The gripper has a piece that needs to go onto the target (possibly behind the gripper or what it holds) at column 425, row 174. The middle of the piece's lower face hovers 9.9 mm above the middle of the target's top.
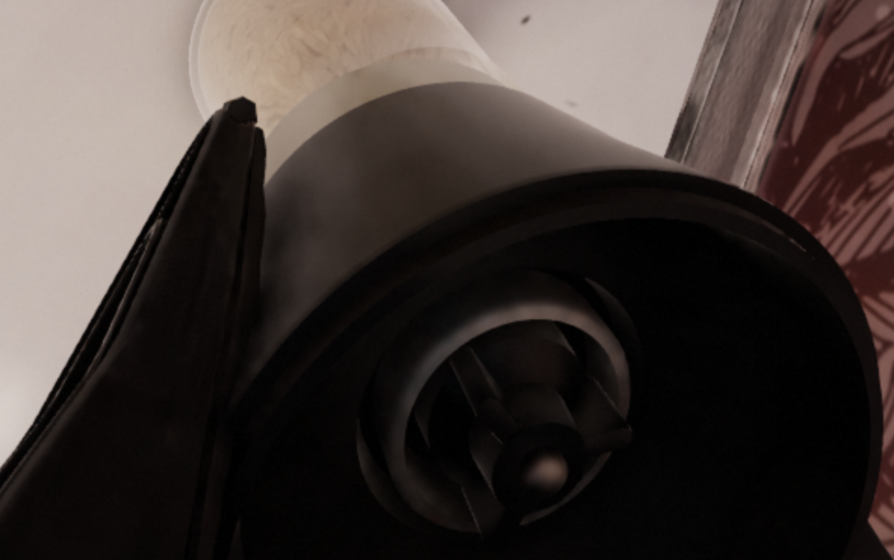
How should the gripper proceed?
Swing the piece's tail end 4 degrees up in the image, pivoting on its leading end. Move the piece 6.6 mm right and 1.8 mm up in the image. Then push it straight on.
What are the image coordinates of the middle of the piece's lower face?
(403, 216)
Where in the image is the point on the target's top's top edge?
(425, 45)
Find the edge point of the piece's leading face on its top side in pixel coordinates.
(406, 57)
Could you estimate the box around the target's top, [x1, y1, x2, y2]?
[296, 46, 544, 298]
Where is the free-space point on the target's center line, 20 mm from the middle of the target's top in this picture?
(472, 227)
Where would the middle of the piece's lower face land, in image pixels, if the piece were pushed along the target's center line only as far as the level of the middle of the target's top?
(384, 190)
